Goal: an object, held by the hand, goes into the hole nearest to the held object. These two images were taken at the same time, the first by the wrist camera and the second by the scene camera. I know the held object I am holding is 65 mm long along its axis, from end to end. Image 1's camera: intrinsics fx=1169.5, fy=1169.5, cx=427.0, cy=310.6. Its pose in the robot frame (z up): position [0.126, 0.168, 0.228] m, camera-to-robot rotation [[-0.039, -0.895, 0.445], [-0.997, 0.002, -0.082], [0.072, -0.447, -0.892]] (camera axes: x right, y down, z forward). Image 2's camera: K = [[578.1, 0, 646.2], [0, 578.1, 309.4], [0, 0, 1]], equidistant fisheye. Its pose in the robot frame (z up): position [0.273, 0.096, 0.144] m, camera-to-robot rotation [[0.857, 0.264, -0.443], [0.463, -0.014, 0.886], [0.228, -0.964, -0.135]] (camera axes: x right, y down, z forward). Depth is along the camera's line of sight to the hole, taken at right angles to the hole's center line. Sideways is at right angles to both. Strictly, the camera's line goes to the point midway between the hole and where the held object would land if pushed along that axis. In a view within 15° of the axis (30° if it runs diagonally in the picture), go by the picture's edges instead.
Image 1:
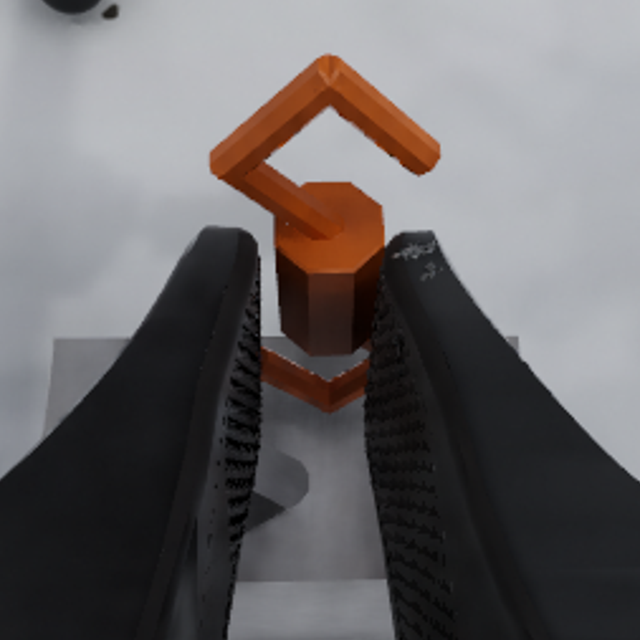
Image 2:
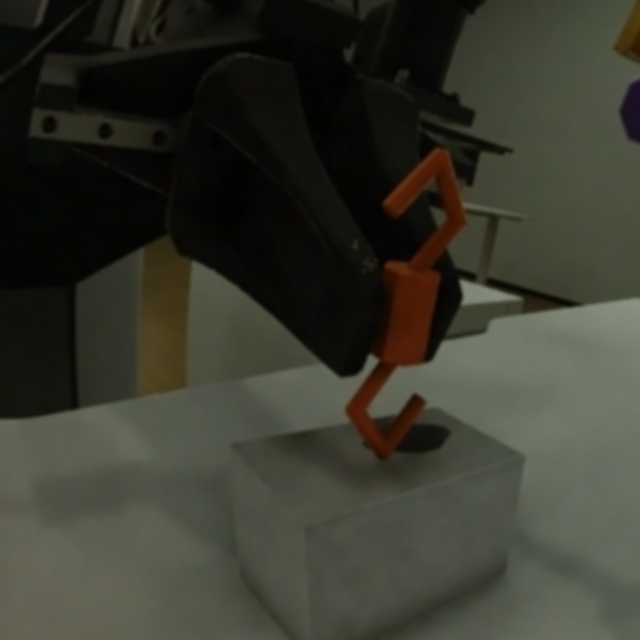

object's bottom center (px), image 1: (329, 403)
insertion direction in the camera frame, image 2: [-0.23, 0.96, 0.13]
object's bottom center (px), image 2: (382, 458)

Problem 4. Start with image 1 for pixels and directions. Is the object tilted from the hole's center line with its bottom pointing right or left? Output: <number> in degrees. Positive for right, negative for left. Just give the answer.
-1

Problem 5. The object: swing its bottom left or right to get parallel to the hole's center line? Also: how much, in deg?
1° right
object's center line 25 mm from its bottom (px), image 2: (397, 349)
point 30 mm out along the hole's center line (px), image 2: (424, 319)

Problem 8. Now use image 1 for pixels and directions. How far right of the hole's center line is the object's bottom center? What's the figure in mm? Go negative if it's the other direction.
17.2
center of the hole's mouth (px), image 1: (204, 483)
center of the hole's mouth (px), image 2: (408, 437)
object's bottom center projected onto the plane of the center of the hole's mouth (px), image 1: (329, 410)

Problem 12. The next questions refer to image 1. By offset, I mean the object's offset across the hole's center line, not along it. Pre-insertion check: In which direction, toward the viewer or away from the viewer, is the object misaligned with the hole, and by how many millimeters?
Away from the viewer, 7.3 mm
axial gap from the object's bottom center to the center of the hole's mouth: 2.4 mm

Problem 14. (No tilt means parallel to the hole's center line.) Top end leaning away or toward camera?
away

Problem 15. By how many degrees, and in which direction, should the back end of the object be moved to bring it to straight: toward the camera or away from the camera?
3°, toward the camera
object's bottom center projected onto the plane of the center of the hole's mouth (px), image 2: (381, 467)
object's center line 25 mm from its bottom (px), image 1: (329, 307)
